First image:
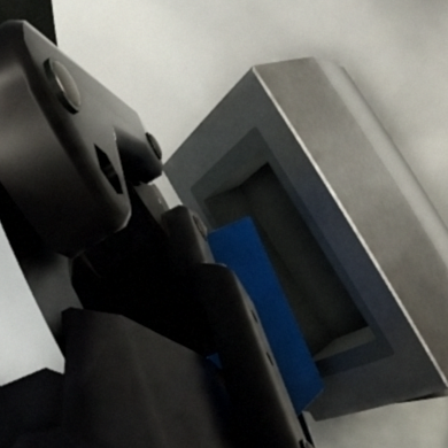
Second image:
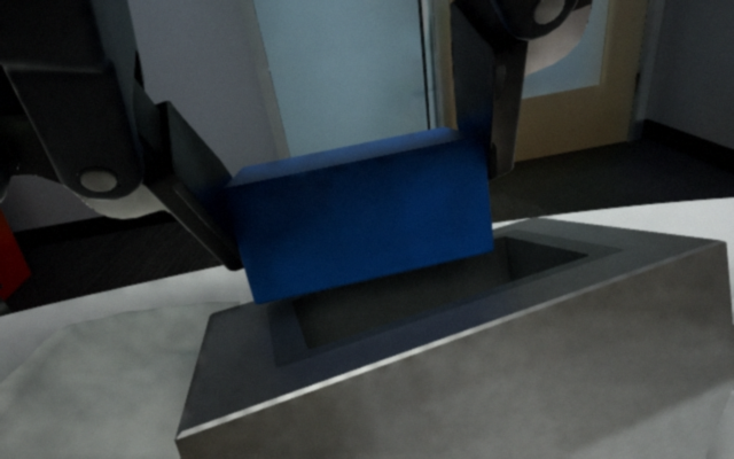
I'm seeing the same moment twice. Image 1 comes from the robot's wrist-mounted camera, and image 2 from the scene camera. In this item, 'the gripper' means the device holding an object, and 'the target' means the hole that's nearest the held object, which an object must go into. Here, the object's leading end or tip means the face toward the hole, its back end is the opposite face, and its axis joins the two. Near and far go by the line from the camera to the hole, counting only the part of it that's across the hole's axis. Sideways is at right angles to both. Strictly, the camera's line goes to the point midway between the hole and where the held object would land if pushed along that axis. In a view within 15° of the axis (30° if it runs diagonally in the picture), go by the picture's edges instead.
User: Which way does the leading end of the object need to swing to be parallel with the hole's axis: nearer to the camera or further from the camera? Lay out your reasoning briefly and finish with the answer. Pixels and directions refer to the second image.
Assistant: If it were straight, the object would be seen about 76° from end-on
It's seen about 67° from end-on
Its back end leans 76 - 67 = 9° nearer to the camera, so its leading end points further from the camera
=> Nearer
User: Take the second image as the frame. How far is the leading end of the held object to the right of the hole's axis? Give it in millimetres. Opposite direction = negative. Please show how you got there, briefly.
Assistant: Leading end at x=369, y=257, hole at x=428, y=279
Gap along the axis ≈ 4.9 mm
Pushed straight in, it lands at x=373, y=274
Its miss has a component of 52.2 px to the left
Scale that way ≈ 3.93 px/mm
Offset = 52.2 / 3.93 = 13.3 mm
=> -13.3
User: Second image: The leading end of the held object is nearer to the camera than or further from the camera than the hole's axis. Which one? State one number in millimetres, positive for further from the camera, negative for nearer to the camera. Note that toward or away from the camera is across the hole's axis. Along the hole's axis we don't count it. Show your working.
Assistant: The second image: leading end at x=369, y=257, hole at x=428, y=279
The first image: leading end at x=255, y=313, hole at x=283, y=265
Let g be the gap along the axis, d the offset away from the second image's camera, and s the offset to the right in the second image
s ≈ -13.3 mm
In the second image it looks 8.9 mm out along the axis: 0.95 g + 0.31 d + 0.02 s = 8.9
In the first image it looks 15.9 mm out along the axis: 0.72 g + 0.66 d - 0.21 s = 15.9
Solving: g = 4.9 mm, d = 14.5 mm
=> 14.5
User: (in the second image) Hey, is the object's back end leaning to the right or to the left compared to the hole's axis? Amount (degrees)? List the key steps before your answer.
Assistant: Leading end at x=369, y=257
20 mm back along its center line: x=355, y=186
If it were straight, that would be at x=352, y=185
The difference has a component of 3.5 px to the right
At about 3.86 px/mm, that's 3.5 / 3.86 = 0.9 mm
Its back end leans asin(0.9 / 20) = 3° that way, so its leading end points to the left
=> Right, 3 deg
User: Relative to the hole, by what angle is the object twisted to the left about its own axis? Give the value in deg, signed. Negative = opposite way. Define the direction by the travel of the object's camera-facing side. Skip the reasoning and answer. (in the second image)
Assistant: 10
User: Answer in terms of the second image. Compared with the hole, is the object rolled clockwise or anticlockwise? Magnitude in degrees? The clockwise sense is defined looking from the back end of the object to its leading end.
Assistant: Clockwise, 10 deg
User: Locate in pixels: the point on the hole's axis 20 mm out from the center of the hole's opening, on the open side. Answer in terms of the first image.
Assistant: x=239, y=292
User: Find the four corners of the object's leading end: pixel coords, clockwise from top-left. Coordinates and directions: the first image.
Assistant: x=188, y=241, x=251, y=214, x=326, y=387, x=258, y=397
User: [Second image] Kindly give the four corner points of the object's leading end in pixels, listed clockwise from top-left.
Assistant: x=265, y=261, x=456, y=219, x=496, y=252, x=254, y=307
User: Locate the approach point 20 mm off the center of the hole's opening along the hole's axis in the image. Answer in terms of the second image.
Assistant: x=411, y=198
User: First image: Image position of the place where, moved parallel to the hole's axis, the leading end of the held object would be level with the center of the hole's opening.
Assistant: x=264, y=306
